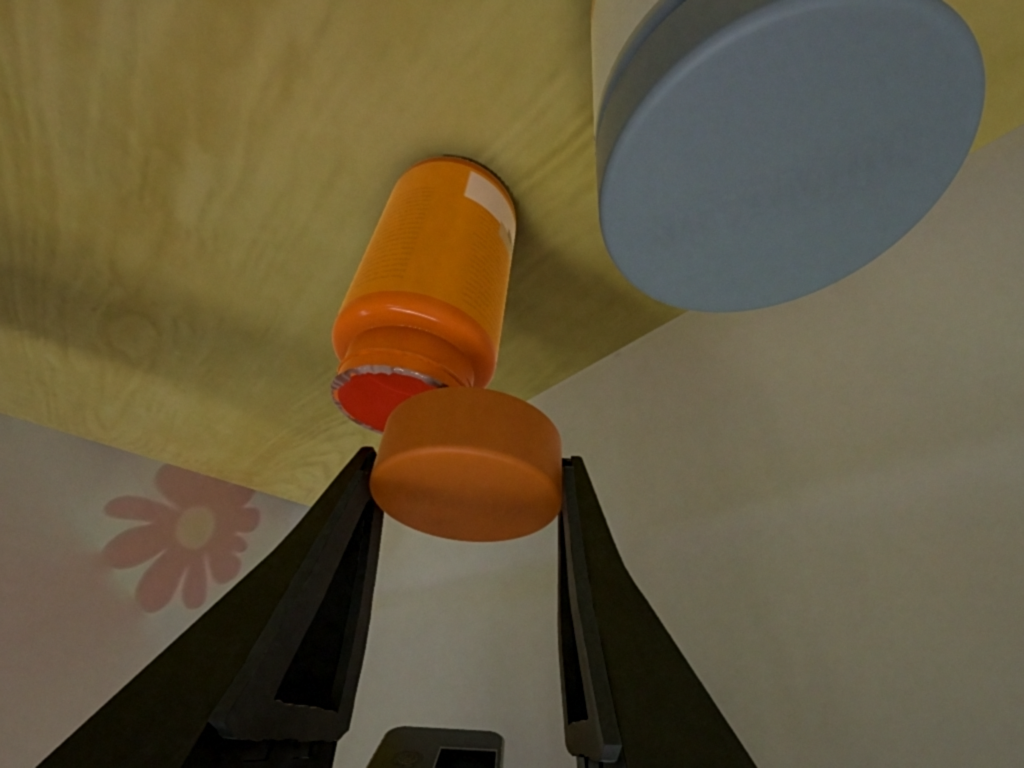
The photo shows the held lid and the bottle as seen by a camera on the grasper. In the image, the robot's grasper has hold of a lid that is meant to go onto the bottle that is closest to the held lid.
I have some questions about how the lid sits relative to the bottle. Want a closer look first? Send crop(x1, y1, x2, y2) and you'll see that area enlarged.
crop(140, 110, 660, 630)
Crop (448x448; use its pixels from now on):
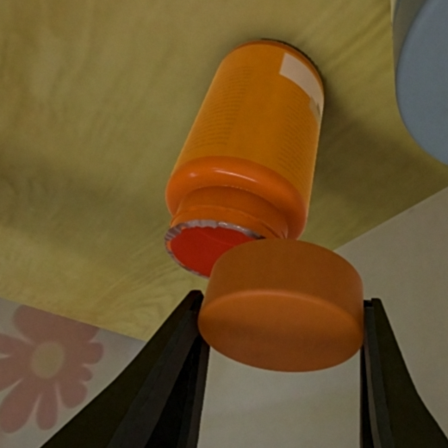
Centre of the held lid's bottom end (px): (287,288)
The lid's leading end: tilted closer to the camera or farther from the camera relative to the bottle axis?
Farther
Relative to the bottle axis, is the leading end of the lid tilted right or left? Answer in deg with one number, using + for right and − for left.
0
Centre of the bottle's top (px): (224,258)
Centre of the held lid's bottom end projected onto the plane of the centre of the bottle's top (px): (290,268)
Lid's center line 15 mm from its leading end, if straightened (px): (280,331)
